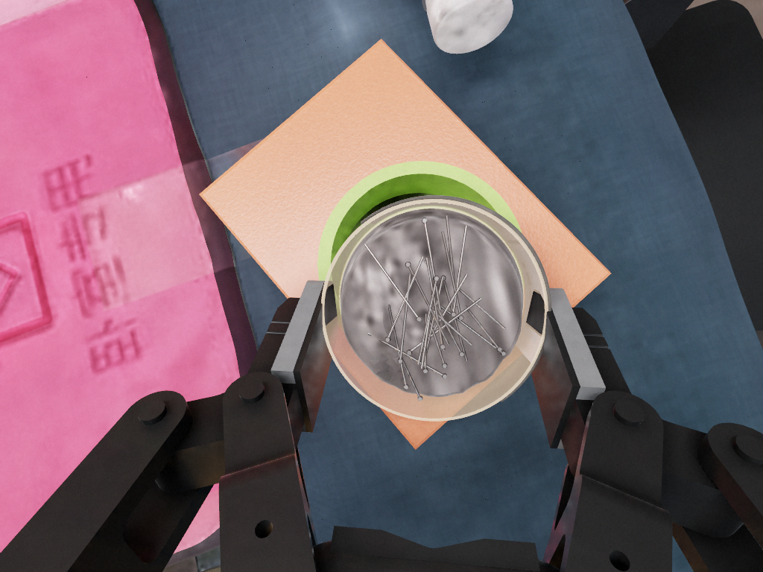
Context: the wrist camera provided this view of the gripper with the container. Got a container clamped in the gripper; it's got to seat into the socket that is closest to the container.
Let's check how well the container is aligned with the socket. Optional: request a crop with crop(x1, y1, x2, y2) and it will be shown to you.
crop(240, 90, 650, 500)
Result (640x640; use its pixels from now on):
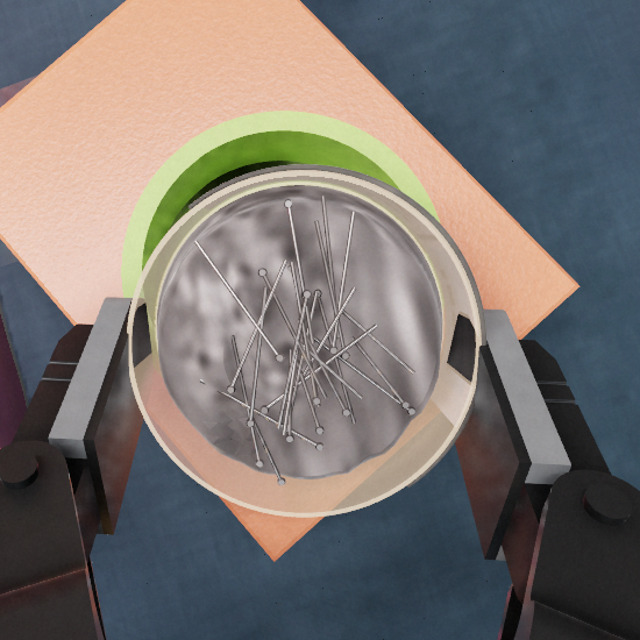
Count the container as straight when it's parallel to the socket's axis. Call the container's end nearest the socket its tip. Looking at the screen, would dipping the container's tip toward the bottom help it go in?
Yes
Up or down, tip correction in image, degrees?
Down 13°
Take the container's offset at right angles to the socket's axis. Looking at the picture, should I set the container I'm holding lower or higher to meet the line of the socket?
higher
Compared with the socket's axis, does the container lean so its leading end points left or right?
Right
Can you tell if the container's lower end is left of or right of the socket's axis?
Right
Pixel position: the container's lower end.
(296, 326)
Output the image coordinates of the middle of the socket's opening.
(282, 267)
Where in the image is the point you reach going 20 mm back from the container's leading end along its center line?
(299, 343)
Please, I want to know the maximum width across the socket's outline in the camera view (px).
284 px
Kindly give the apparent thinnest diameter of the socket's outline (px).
278 px
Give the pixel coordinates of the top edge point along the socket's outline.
(281, 130)
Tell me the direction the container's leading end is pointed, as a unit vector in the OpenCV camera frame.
[0.09, -0.12, 0.99]
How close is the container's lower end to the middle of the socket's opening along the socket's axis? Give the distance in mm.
Unclear when looking along the axis: probably 3 to 18 mm. A side view would settle it.
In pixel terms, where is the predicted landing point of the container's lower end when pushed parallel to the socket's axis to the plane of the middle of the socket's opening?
(294, 329)
